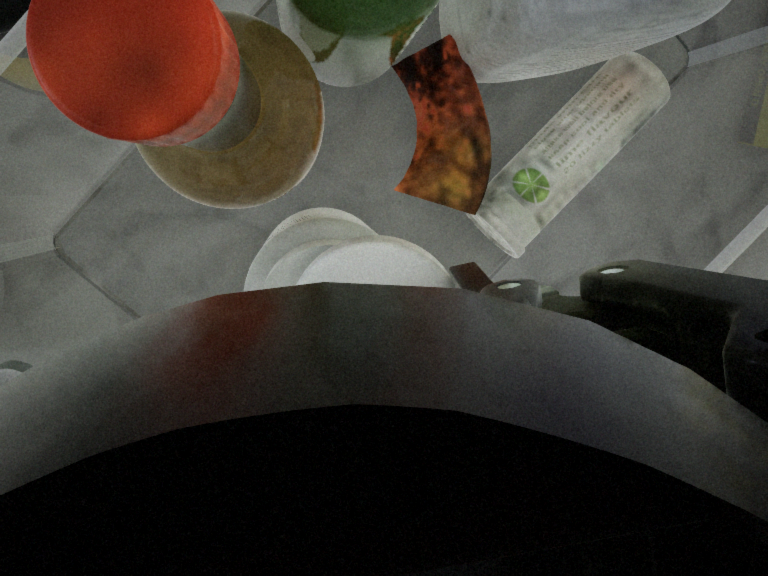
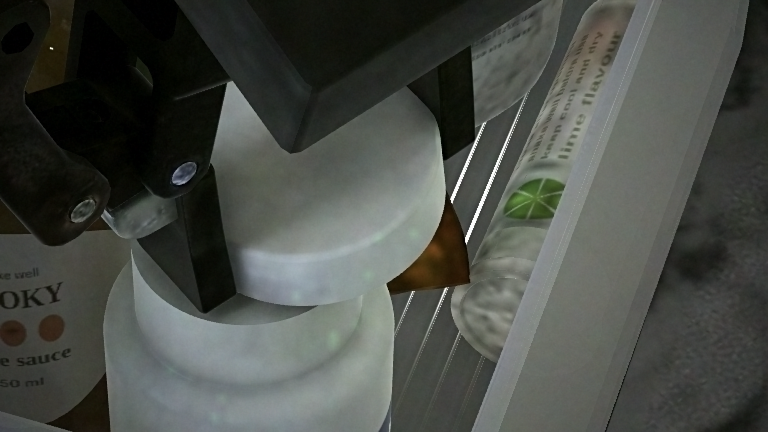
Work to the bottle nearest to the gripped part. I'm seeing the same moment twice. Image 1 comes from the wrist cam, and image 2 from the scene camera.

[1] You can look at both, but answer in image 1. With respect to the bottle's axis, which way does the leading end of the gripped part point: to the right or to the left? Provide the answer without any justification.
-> right
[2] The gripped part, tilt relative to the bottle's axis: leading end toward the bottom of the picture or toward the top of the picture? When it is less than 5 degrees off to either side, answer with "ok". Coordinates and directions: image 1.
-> ok
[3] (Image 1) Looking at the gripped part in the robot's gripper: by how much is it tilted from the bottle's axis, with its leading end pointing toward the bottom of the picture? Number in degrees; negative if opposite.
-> -1
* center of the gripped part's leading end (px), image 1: x=375, y=320
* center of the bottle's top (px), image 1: x=330, y=318
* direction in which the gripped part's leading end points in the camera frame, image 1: [0.00, -0.19, 0.98]
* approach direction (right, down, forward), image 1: [-0.11, -0.17, 0.98]
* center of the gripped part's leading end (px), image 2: x=311, y=197
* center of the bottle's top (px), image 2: x=246, y=233
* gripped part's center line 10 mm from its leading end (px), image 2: x=306, y=162
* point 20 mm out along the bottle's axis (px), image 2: x=244, y=157
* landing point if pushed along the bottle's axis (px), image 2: x=311, y=212
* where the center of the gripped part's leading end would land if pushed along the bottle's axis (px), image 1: x=374, y=317
